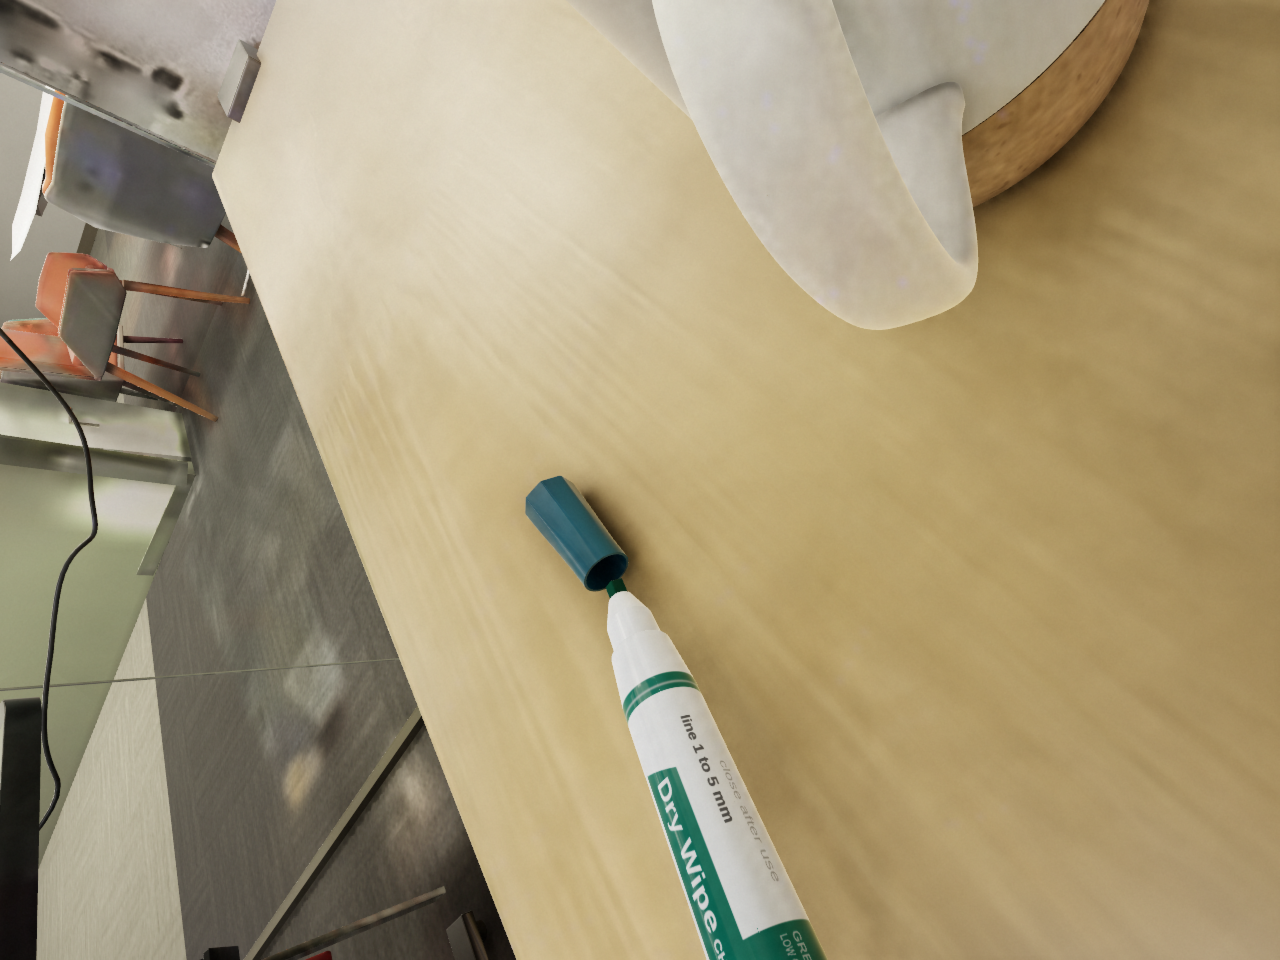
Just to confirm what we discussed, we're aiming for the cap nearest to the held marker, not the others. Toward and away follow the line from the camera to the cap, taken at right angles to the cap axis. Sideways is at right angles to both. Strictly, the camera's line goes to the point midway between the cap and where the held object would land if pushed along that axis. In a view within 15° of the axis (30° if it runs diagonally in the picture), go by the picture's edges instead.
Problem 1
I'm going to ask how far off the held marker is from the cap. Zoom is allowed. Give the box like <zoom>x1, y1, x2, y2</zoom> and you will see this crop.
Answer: <zoom>550, 520, 690, 660</zoom>
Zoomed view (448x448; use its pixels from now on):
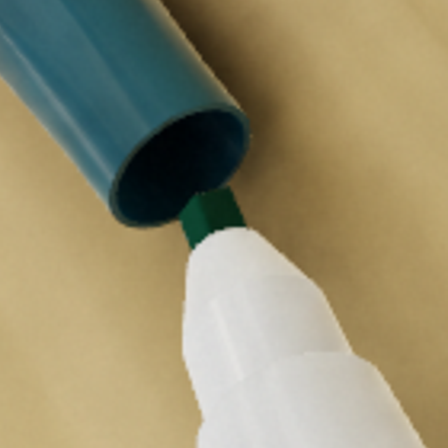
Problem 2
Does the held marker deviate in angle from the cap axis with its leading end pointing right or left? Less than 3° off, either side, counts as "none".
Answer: right
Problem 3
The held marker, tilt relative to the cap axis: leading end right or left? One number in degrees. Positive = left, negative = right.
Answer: -11.8
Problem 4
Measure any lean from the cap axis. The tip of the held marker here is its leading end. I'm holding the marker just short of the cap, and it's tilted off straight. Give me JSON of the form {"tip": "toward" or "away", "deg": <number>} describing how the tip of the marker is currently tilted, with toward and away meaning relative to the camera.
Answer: {"tip": "away", "deg": 10.2}
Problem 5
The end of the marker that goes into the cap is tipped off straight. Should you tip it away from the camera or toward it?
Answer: toward
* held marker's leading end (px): [208, 192]
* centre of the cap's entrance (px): [181, 167]
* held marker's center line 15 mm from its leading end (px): [262, 325]
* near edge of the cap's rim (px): [155, 133]
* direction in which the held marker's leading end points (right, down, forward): [-0.32, -0.59, 0.74]
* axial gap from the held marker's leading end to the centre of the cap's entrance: 0.0053 m
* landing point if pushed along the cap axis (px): [176, 151]
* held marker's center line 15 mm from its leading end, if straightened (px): [306, 318]
